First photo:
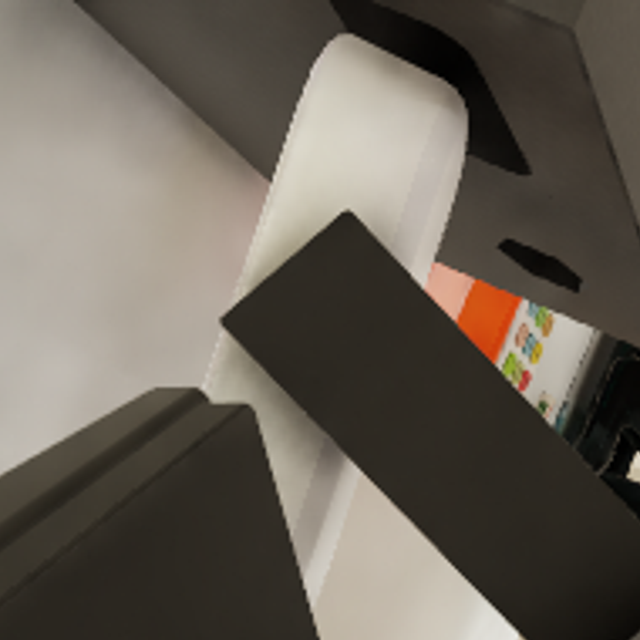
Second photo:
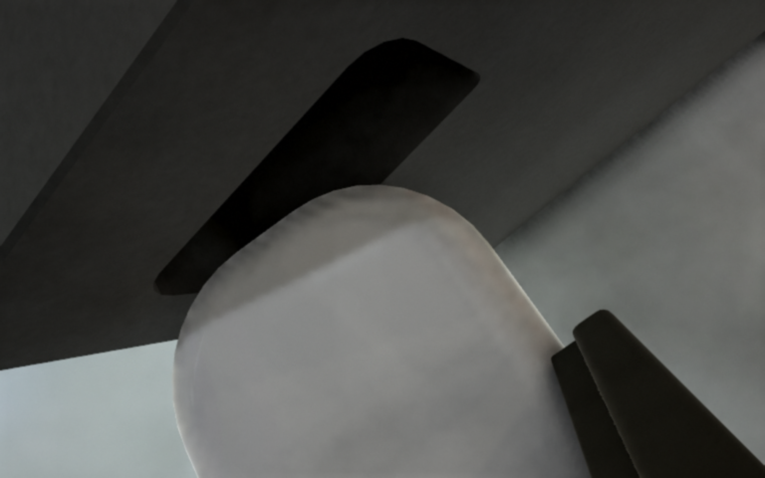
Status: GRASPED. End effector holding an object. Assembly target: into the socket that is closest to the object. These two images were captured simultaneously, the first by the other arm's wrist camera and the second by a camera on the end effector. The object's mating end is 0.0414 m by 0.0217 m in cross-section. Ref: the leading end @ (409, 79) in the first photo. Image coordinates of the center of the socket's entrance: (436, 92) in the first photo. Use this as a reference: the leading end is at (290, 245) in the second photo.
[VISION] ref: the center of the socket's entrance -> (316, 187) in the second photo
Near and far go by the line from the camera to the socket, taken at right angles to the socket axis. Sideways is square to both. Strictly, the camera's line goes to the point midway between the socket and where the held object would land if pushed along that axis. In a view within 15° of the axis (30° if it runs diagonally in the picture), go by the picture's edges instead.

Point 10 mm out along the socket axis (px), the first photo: (413, 145)
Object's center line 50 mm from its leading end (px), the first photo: (309, 371)
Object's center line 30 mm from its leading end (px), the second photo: (411, 452)
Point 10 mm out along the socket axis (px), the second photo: (356, 251)
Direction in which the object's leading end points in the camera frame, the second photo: [-0.51, -0.78, 0.37]
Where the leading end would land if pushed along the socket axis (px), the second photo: (279, 227)
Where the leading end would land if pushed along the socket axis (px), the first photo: (416, 62)
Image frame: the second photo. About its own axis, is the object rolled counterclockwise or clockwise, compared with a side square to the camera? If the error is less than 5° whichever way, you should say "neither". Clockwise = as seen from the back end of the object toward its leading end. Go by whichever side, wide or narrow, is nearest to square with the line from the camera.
Counterclockwise
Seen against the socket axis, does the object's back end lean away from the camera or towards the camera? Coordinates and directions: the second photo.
Towards
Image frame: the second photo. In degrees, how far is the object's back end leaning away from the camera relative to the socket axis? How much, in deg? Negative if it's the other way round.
-4
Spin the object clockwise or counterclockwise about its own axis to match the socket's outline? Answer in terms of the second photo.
Counterclockwise
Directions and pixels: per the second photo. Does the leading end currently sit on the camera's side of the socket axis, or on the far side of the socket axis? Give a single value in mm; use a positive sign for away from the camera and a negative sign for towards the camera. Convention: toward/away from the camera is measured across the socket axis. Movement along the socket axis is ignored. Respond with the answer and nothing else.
4.6
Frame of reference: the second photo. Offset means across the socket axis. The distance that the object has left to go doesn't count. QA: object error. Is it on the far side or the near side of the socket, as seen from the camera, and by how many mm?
Far side, 4.6 mm
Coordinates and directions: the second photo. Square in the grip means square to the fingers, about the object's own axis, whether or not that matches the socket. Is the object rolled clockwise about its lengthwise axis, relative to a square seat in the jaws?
Yes
